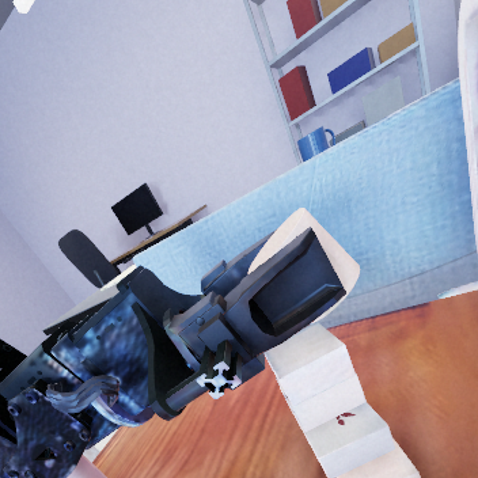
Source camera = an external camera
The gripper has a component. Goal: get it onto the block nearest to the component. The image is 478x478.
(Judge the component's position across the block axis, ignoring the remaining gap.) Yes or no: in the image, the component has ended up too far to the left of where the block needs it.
No

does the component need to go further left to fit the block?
yes

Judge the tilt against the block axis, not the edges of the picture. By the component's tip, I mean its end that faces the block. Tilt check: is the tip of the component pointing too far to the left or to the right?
right

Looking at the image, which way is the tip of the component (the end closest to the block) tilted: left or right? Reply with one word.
right
